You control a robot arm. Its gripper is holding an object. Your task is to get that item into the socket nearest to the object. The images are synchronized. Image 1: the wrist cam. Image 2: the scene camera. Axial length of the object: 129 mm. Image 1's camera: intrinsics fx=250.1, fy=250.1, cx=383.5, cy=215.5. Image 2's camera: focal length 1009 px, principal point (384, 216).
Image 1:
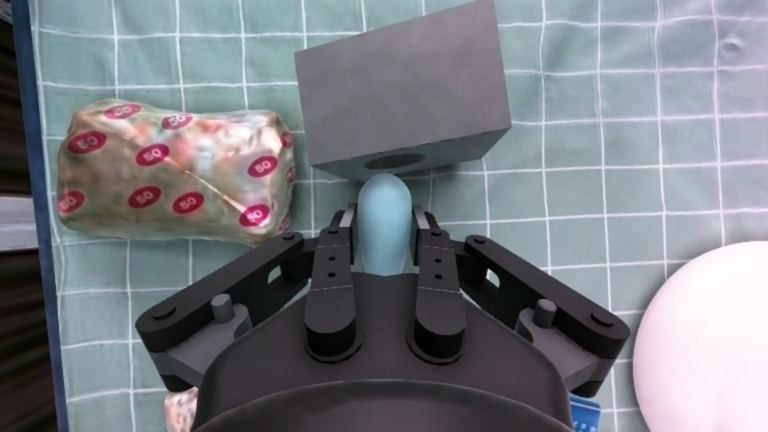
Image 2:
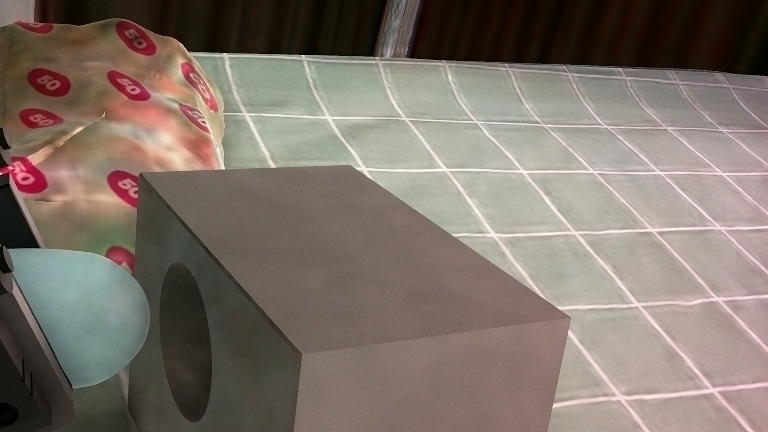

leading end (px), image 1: (384, 173)
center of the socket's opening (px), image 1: (394, 162)
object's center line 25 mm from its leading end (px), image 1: (384, 216)
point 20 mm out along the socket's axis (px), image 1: (399, 195)
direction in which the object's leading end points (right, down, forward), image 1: [0.01, -1.00, 0.00]
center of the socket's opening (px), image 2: (183, 342)
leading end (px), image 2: (149, 317)
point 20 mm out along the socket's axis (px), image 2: (94, 352)
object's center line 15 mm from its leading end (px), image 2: (80, 318)
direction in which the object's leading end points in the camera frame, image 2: [0.93, 0.02, 0.38]
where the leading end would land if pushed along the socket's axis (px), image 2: (176, 314)
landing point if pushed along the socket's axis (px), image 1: (383, 162)
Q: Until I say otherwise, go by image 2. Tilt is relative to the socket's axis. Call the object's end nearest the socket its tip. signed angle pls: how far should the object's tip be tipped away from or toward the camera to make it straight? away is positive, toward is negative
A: +6.8°
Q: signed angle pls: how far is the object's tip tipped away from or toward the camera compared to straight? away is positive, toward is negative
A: -6.8°
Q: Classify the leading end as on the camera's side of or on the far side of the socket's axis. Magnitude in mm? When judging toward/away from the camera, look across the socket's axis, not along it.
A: 4 mm to the far side
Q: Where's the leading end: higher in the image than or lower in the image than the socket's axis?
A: higher
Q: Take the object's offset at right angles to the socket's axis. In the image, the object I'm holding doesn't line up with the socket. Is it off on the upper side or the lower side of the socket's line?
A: upper
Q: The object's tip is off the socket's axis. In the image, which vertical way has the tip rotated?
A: Down
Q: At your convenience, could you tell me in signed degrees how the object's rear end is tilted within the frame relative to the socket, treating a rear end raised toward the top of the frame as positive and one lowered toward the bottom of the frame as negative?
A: +5.1°
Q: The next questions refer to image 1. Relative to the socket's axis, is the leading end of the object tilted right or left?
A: right
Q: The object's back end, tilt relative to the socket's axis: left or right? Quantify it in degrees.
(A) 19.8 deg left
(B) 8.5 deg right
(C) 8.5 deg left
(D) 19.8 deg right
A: C
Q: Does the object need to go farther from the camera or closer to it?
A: Farther from the camera, by 3 mm.
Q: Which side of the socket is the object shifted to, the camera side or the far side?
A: The camera side, 3 mm.
